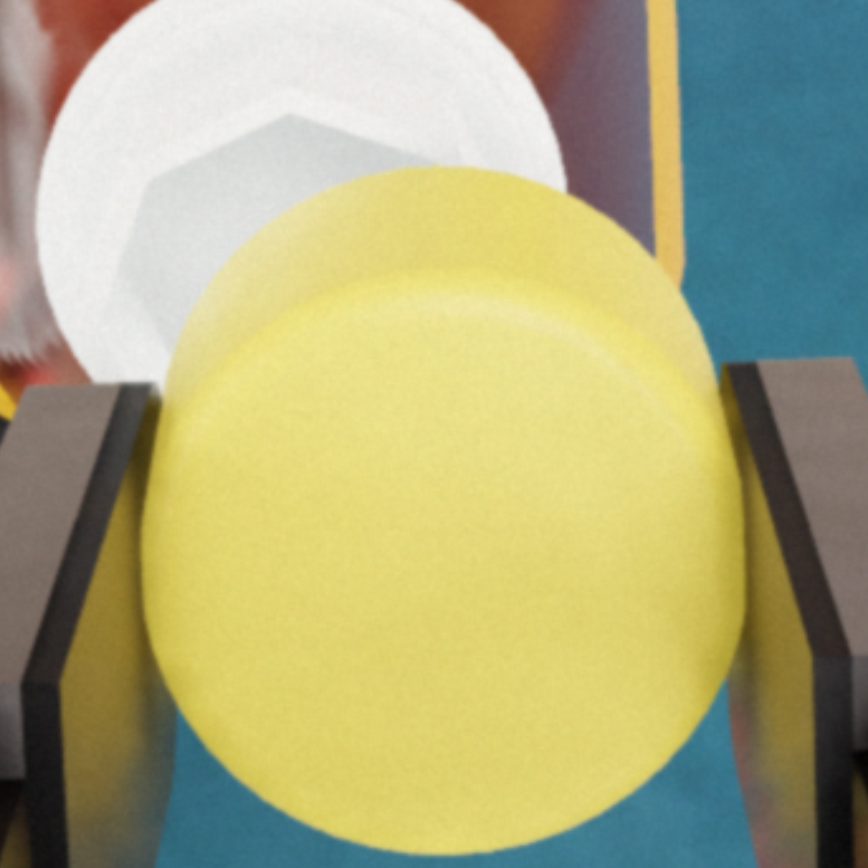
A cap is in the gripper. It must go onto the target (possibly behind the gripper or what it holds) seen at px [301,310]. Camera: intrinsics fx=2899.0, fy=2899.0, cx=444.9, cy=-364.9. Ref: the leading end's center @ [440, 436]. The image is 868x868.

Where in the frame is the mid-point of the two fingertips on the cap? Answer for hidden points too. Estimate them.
[448, 600]
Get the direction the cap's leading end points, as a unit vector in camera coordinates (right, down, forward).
[-0.02, -0.13, 0.99]
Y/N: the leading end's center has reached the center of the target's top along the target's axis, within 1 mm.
no
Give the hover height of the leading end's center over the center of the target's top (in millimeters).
3.4 mm
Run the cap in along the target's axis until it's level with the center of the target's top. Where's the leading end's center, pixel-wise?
[438, 413]
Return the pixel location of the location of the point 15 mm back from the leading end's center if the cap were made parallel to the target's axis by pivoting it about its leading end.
[452, 548]
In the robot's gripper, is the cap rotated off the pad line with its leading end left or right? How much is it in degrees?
left, 1°
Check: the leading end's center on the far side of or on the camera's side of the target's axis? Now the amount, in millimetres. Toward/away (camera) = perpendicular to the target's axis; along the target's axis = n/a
far side, 6.4 mm
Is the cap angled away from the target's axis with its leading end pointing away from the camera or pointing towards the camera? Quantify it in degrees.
towards, 2°
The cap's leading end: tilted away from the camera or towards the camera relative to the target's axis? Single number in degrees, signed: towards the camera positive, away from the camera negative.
2
